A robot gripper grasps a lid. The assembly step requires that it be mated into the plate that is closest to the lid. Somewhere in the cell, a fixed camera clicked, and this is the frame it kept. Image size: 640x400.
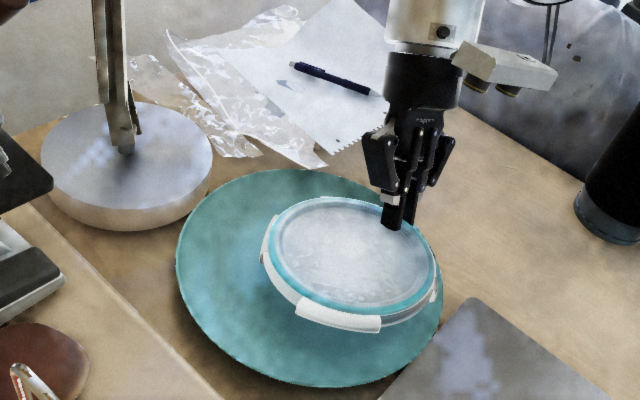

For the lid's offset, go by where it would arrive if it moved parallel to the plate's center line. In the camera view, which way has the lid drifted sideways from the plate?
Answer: To the right
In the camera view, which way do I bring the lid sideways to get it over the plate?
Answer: To the left
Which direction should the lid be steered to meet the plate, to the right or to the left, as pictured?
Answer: It should be steered to the left.
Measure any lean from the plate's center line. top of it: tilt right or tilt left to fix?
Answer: right
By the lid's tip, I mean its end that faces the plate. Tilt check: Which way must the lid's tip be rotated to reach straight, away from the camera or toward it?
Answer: The tip must be rotated 7° away from the camera.
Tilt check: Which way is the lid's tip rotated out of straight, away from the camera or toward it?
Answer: The tip is rotated 7° toward the camera.
